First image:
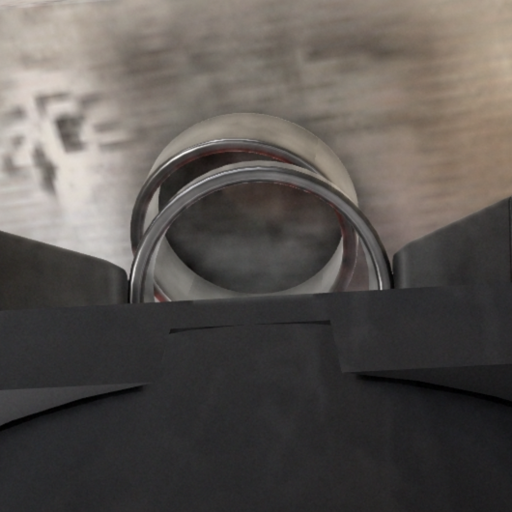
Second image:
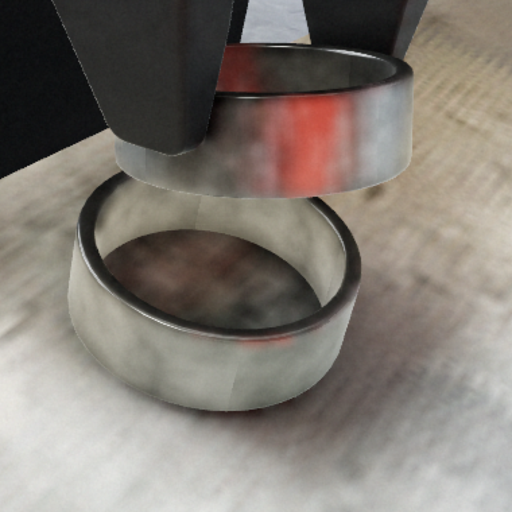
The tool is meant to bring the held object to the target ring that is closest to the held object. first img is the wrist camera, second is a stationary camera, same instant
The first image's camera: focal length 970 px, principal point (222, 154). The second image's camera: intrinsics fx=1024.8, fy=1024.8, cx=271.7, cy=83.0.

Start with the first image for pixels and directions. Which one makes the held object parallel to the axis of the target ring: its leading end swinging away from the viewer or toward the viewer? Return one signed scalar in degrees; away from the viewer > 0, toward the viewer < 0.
-21
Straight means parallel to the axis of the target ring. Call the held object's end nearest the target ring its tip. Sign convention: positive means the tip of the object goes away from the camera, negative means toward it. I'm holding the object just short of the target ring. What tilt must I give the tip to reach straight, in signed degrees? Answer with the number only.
-21
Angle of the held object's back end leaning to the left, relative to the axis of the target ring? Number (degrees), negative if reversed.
-2
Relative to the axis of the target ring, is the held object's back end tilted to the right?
yes
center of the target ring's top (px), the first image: (241, 245)
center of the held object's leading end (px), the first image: (260, 283)
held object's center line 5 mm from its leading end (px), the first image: (260, 290)
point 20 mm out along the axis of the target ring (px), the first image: (223, 310)
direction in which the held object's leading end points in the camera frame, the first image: [0.04, -0.06, 1.00]
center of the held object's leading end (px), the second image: (263, 155)
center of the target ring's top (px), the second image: (222, 237)
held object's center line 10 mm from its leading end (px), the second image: (263, 80)
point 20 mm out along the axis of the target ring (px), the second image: (250, 108)
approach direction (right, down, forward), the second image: [-0.20, 0.86, 0.48]
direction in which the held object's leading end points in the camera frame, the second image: [0.00, 0.98, 0.19]
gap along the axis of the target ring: 11.5 mm
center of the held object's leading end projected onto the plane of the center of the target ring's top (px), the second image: (247, 225)
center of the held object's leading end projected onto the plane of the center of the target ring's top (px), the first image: (268, 247)
